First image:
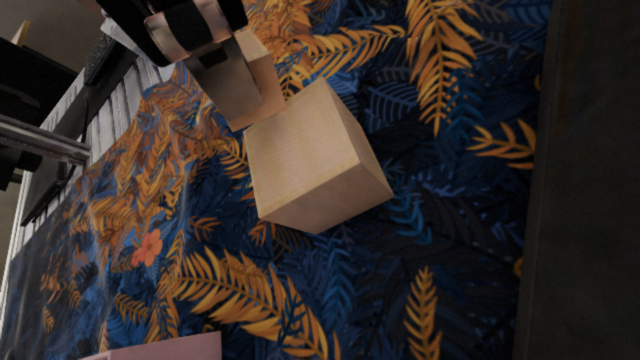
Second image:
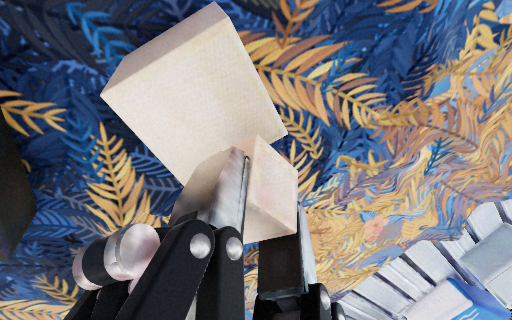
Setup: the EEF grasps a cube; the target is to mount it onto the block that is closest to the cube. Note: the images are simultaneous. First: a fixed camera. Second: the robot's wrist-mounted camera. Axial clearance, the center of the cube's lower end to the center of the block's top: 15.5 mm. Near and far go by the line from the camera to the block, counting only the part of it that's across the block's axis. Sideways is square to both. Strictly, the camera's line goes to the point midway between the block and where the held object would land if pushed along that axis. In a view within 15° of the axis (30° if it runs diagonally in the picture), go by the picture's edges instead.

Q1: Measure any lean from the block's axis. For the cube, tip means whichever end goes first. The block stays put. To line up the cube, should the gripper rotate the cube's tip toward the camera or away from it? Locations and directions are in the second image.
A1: Rotate the tip 16° away from the camera.
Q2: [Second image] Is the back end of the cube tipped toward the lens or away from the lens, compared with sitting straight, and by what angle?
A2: Away from the lens, 16°
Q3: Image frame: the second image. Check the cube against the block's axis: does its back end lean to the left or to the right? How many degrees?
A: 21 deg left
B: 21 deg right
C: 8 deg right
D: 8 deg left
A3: A
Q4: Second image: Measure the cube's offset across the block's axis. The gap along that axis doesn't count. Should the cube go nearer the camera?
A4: Yes
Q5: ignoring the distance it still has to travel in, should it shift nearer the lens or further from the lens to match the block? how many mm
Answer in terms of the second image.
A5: nearer the lens, 20 mm
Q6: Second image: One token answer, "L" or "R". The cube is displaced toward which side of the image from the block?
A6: R
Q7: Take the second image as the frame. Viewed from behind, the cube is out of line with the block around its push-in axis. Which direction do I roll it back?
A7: Clockwise
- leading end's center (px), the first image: [251, 105]
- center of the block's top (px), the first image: [291, 144]
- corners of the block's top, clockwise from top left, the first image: [242, 131], [322, 74], [360, 162], [258, 219]
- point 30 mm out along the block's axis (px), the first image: [251, 115]
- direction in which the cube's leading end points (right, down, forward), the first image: [0.14, 0.59, 0.80]
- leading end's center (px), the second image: [252, 164]
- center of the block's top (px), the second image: [204, 117]
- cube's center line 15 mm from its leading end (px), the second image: [247, 193]
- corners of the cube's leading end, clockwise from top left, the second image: [205, 157], [256, 132], [298, 170], [248, 188]
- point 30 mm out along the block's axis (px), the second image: [209, 152]
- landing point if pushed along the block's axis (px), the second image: [245, 146]
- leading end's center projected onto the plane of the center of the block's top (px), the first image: [270, 119]
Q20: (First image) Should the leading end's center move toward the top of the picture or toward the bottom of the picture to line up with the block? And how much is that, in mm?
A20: 4 mm down
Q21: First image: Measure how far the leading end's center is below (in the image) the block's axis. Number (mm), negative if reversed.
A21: -4
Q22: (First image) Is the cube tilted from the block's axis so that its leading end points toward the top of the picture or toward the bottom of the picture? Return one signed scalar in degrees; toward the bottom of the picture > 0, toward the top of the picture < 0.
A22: 25
